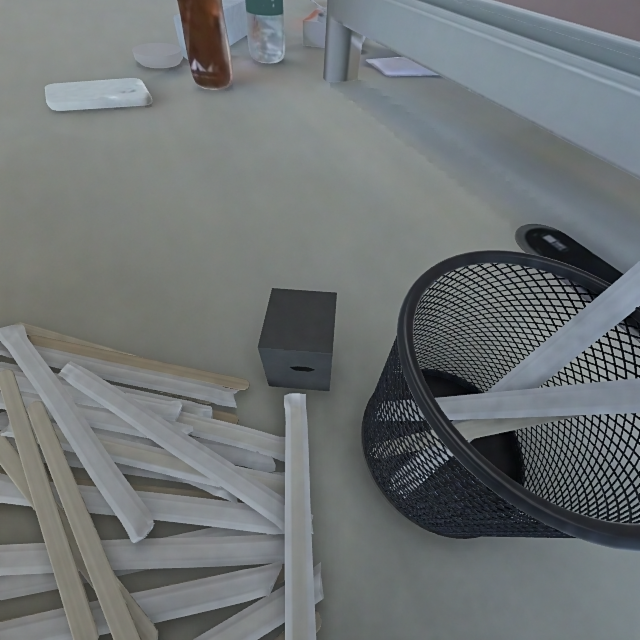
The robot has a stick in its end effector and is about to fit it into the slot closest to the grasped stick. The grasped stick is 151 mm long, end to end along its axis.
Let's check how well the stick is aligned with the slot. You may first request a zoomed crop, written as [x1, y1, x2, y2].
[220, 330, 390, 500]
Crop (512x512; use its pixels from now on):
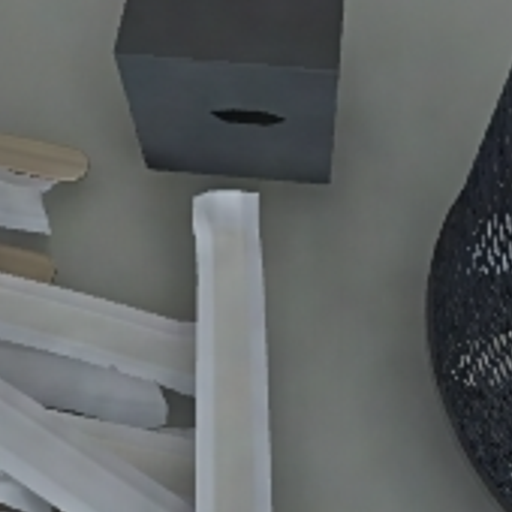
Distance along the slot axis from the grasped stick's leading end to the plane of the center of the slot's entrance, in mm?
14.2 mm
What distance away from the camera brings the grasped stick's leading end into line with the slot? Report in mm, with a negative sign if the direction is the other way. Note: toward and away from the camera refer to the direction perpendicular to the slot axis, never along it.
0.4
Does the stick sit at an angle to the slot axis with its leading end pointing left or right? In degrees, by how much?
left, 9 degrees
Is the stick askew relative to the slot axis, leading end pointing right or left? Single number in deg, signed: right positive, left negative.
-9
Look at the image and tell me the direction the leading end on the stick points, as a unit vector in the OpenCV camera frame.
[-0.06, -0.81, 0.59]
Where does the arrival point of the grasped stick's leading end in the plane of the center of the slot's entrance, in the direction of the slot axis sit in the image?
(237, 114)
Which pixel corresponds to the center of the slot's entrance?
(247, 116)
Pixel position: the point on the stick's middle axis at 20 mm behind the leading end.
(228, 318)
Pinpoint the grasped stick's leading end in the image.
(226, 192)
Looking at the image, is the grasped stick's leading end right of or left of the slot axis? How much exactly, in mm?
left, 1.7 mm
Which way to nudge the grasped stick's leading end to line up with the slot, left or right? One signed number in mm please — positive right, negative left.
1.7
